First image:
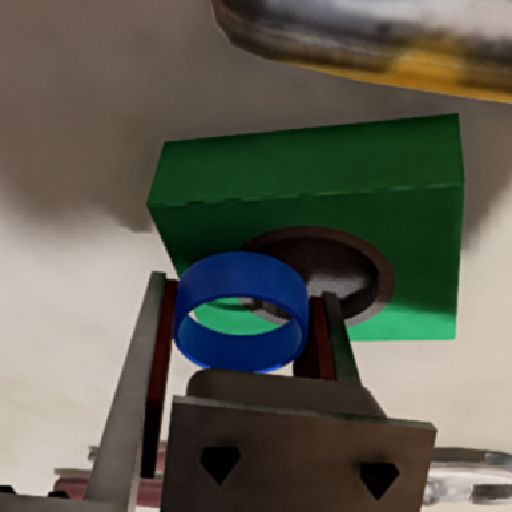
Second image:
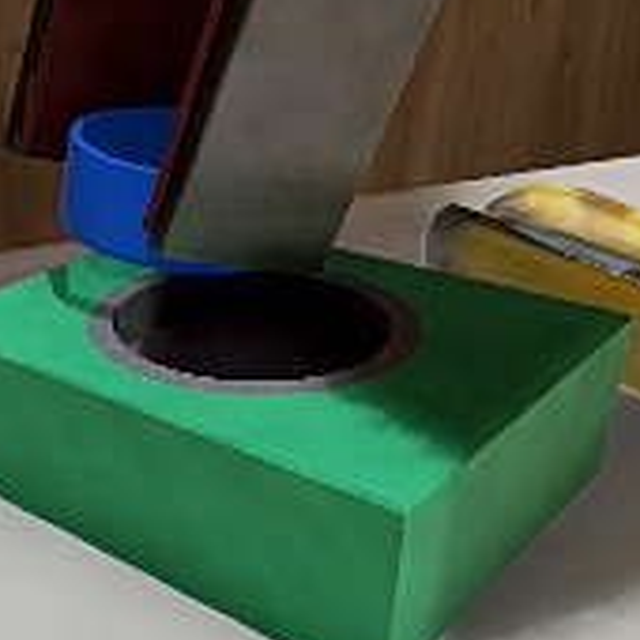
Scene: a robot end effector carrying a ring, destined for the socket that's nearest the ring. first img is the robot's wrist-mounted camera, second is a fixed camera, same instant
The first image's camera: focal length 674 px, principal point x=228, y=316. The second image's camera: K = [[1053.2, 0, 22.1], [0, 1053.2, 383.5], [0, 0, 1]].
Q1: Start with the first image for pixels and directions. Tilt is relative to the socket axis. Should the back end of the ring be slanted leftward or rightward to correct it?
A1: It should be slanted leftward.
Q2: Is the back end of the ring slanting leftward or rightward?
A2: It slants rightward.
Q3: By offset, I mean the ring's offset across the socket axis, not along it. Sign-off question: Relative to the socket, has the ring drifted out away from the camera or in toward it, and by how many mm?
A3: In toward the camera, 1.2 mm
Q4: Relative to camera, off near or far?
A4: Near
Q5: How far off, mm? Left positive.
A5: 16.6 mm
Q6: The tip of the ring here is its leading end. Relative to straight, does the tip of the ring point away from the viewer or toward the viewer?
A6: away
